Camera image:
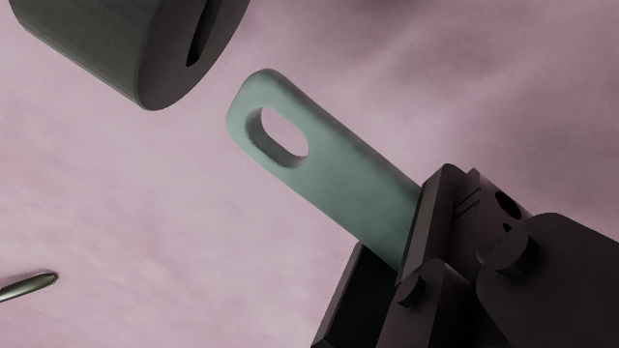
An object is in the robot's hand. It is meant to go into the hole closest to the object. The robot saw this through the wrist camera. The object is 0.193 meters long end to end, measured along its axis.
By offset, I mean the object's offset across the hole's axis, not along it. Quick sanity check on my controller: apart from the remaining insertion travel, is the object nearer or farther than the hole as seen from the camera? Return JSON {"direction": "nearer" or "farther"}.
{"direction": "farther"}
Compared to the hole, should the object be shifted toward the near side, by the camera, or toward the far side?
Toward the near side, 3.0 mm.
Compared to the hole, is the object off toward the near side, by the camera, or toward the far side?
Toward the far side, 3.0 mm.
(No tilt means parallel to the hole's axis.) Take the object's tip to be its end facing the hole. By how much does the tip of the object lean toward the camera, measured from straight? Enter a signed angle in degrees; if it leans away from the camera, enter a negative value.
-8°
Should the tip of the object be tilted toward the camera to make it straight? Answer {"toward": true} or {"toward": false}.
{"toward": true}
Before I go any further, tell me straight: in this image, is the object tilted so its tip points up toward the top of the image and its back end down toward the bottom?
Yes
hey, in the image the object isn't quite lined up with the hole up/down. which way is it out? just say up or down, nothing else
down
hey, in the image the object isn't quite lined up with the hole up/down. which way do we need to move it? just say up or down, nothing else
up
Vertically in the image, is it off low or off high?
Low
